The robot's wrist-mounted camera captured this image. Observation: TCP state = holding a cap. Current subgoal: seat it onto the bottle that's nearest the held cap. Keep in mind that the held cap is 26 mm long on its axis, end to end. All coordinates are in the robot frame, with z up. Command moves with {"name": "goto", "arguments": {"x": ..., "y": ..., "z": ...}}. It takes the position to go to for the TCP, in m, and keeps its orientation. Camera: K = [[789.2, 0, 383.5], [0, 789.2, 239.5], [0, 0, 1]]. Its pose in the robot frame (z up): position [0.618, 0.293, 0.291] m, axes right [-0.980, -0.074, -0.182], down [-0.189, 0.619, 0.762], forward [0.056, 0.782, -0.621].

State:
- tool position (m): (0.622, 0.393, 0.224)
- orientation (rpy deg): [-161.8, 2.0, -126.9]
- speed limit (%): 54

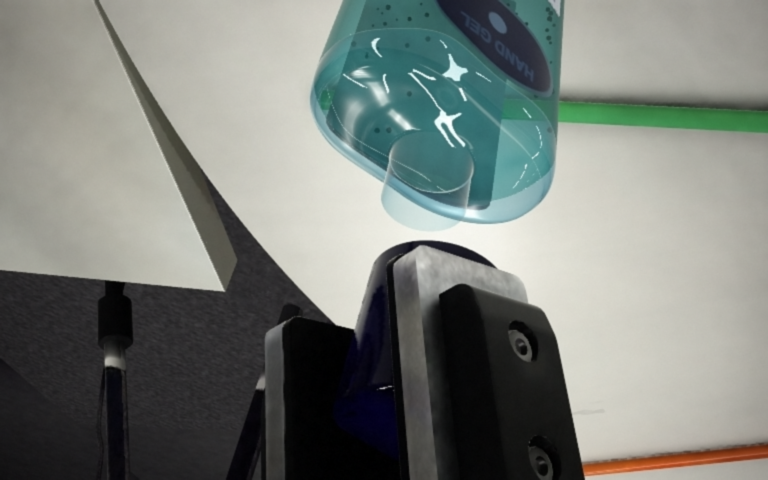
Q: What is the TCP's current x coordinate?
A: 0.622 m

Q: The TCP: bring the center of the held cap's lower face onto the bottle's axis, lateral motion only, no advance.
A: {"name": "goto", "arguments": {"x": 0.627, "y": 0.391, "z": 0.224}}

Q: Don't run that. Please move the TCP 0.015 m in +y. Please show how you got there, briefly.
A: Now at (0.622, 0.393, 0.224)
Move by (0.000, 0.015, 0.000)
x: 0.622 + 0.000 = 0.622
y: 0.393 + 0.015 = 0.408
z: 0.224 + 0.000 = 0.224
So: {"name": "goto", "arguments": {"x": 0.622, "y": 0.408, "z": 0.224}}
